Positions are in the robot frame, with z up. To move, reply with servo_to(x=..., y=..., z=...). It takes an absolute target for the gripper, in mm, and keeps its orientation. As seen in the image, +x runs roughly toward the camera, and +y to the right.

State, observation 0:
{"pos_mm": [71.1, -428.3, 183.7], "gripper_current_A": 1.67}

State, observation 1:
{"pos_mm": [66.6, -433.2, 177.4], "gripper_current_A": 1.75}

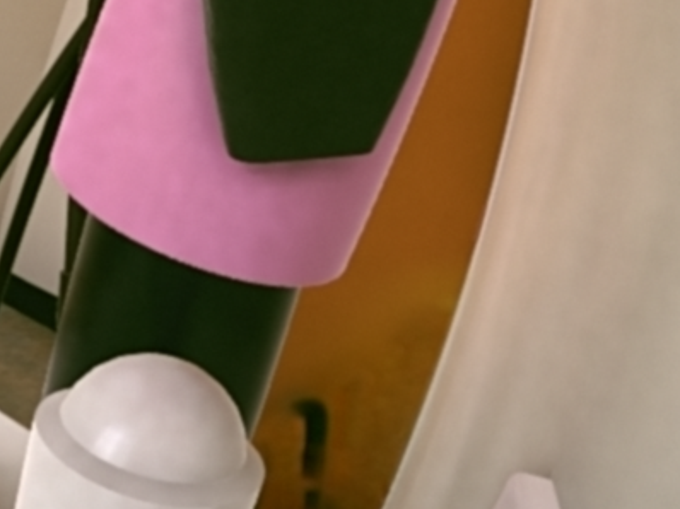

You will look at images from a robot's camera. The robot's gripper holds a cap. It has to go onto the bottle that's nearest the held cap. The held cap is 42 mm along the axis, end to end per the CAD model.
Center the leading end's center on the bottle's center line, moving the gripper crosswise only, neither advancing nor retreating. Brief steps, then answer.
Now at [66.6, -433.2, 177.4]
Move by [-1.6, 2.1, 0.0]
x: 66.6 - 1.6 = 65.0
y: -433.2 + 2.1 = -431.1
z: 177.4 + 0.0 = 177.4
Answer: servo_to(x=65.0, y=-431.1, z=177.4)
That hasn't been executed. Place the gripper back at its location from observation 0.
servo_to(x=71.1, y=-428.3, z=183.7)
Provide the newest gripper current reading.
1.75 A
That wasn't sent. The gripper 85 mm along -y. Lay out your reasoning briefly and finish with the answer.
Now at [66.6, -433.2, 177.4]
Move by [0.0, -85.0, 0.0]
x: 66.6 + 0.0 = 66.6
y: -433.2 - 85.0 = -518.2
z: 177.4 + 0.0 = 177.4
Answer: servo_to(x=66.6, y=-518.2, z=177.4)
